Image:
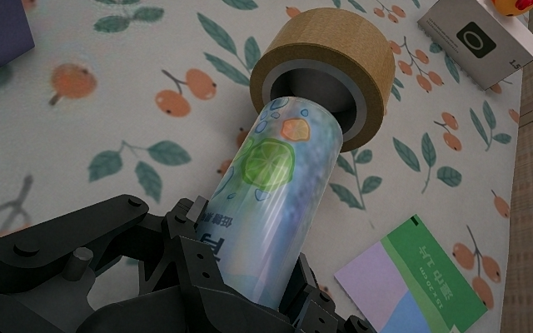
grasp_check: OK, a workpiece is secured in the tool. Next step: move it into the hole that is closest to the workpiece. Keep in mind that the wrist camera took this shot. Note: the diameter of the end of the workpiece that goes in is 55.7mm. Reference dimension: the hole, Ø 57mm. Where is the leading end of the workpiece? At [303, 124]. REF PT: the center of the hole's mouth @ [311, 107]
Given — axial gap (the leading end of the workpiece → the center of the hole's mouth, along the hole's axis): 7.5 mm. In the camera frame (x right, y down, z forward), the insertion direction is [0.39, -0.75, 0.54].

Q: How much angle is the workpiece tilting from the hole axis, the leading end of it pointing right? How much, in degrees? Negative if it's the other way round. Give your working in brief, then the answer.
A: Leading end at [303, 124]
50 mm back along its center line: [272, 188]
If it were straight, that would be at [274, 184]
The difference has a component of 0.3 px left
At about 1.75 px/mm, that's 0.3 / 1.75 = 0.2 mm
Its rear end leans asin(0.2 / 50) = 0° that way
Answer: 0
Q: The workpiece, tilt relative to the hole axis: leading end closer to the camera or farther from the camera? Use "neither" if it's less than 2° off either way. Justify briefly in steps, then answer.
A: Leading end at [303, 124]
50 mm back along its center line: [272, 188]
If it were straight, that would be at [274, 184]
The difference has a component of 4.9 px farther from the camera
At about 0.87 px/mm, that's 4.9 / 0.87 = 5.6 mm
Its rear end leans asin(5.6 / 50) = 6° that way, so its leading end points closer to the camera
Answer: closer
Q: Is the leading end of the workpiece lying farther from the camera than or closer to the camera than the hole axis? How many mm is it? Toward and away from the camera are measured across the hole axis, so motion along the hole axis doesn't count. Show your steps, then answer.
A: Leading end at [303, 124], hole at [311, 107]
Gap along the axis ≈ 7.5 mm
Pushed straight in, it lands at [307, 116]
Its miss has a component of 10.2 px farther from the camera
Scale that way ≈ 1.11 px/mm
Offset = 10.2 / 1.11 = 9.2 mm
Answer: farther, 9.2 mm
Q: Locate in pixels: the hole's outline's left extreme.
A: [271, 88]
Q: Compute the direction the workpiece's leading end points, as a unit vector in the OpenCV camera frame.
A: [0.41, -0.80, 0.44]
